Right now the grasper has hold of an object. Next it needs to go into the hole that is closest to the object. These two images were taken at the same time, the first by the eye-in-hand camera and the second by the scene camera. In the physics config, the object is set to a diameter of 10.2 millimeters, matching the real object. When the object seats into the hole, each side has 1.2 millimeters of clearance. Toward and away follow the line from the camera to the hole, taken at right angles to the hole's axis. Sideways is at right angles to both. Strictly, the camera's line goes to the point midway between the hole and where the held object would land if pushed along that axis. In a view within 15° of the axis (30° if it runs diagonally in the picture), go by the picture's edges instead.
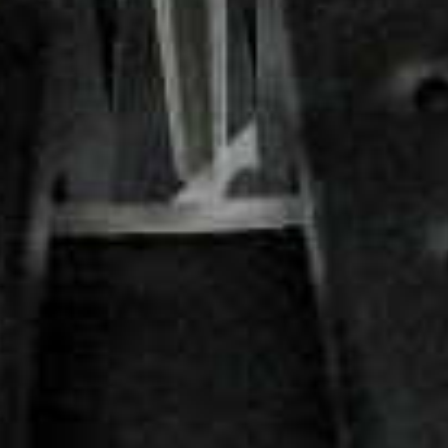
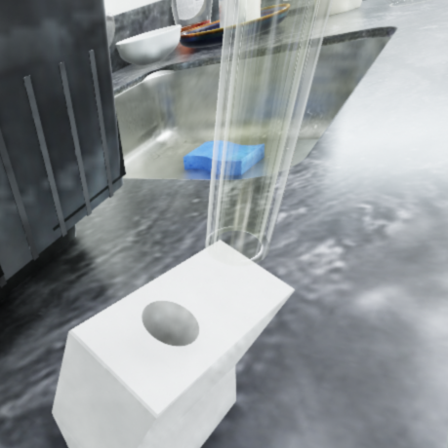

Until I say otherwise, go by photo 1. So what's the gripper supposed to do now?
Swing the object's tail end 19° left, pivoting on its leading end. Shift the object 3.8 mm right and 1.4 mm down in the image. Then guide it straight in.
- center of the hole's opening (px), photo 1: (251, 192)
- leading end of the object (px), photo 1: (200, 165)
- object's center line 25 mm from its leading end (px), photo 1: (198, 131)
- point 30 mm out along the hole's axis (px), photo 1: (205, 162)
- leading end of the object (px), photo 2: (236, 245)
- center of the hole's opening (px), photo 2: (170, 322)
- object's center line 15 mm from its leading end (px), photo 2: (250, 163)
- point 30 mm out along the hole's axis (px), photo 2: (232, 199)
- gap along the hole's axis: 22.5 mm
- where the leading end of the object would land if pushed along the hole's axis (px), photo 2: (189, 329)
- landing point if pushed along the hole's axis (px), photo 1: (234, 188)
